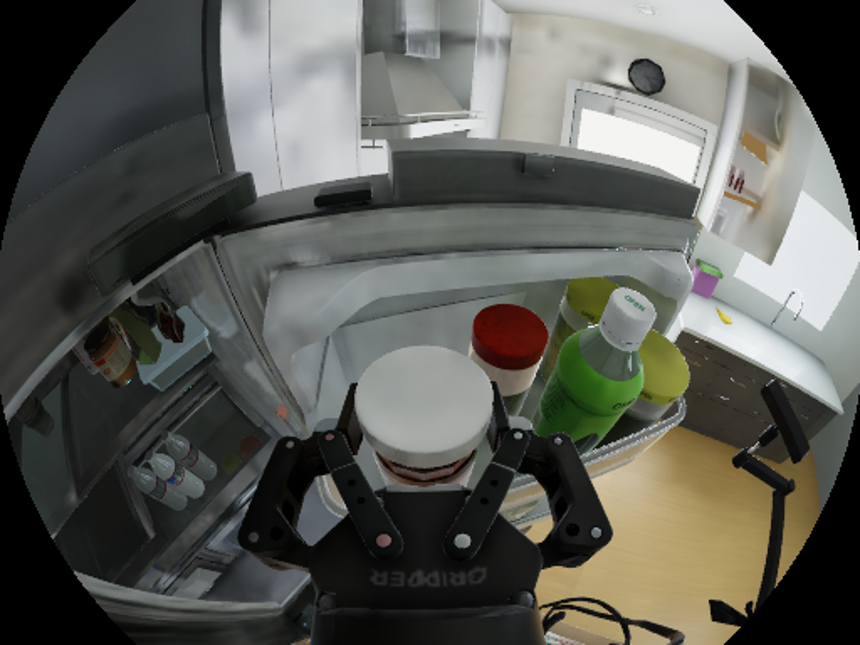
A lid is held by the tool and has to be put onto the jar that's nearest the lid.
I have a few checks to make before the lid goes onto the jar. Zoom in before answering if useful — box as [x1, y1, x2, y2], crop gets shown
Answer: [310, 280, 540, 510]
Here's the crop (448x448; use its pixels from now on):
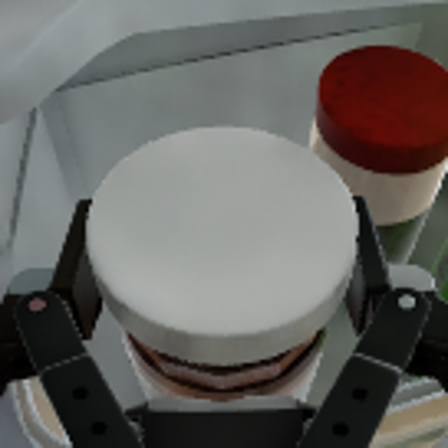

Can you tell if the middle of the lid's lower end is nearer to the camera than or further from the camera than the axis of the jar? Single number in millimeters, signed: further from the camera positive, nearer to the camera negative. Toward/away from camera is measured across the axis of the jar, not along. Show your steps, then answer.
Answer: Lower end at (222, 249), jar at (223, 279)
Gap along the axis ≈ 22.7 mm
Pushed straight on, it lands at (224, 286)
Its miss has a component of 7.1 px nearer to the camera
Scale that way ≈ 2.7 px/mm
Offset = 7.1 / 2.7 = 2.6 mm
So: -2.6

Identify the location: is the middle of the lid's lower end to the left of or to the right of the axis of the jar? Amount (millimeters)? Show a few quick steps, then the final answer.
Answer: Lower end at (222, 249), jar at (223, 279)
Gap along the axis ≈ 22.7 mm
Pushed straight on, it lands at (224, 286)
Its miss has a component of 0.5 px to the right
Scale that way ≈ 3.15 px/mm
Offset = 0.5 / 3.15 = 0.2 mm
So: 0.2 mm right
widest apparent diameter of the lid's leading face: 258 px
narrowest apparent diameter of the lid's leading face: 205 px
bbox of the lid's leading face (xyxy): [93, 160, 351, 365]
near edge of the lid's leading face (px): (227, 366)
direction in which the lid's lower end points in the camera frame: [-0.01, 0.79, 0.61]
